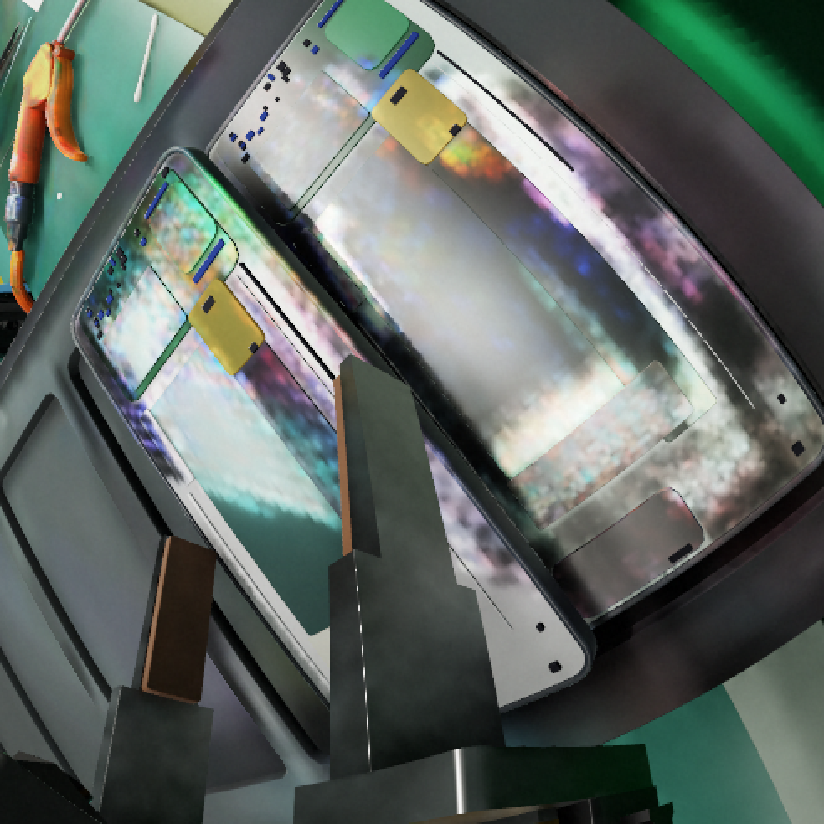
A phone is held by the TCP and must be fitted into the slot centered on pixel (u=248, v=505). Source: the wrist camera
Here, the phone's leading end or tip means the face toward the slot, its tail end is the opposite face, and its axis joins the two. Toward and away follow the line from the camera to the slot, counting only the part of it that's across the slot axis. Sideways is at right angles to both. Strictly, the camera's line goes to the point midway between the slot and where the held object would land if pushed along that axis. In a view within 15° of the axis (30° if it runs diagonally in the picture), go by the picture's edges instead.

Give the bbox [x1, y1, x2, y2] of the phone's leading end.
[81, 136, 610, 743]
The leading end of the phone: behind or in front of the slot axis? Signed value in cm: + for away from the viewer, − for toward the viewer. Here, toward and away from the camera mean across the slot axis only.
-2.8
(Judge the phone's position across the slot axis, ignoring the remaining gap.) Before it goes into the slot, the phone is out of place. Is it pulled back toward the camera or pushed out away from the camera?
Pulled back
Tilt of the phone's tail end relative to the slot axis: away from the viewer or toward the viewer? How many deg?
Away, 4°
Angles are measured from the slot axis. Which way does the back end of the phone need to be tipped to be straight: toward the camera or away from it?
The back end needs to be tipped toward the camera.
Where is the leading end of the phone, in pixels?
(294, 464)
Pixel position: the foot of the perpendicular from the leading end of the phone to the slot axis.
(229, 514)
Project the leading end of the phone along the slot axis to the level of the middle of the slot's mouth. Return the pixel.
(312, 457)
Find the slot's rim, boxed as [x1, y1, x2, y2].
[63, 201, 532, 768]
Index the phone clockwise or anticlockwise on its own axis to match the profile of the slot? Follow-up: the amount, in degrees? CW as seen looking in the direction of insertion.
0°
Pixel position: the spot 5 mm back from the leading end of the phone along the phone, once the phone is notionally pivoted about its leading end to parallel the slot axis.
(283, 469)
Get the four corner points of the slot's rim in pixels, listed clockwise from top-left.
(174, 201), (532, 688), (317, 768), (63, 366)
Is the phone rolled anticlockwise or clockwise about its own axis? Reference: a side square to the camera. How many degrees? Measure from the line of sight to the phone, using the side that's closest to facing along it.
Anticlockwise, 10°
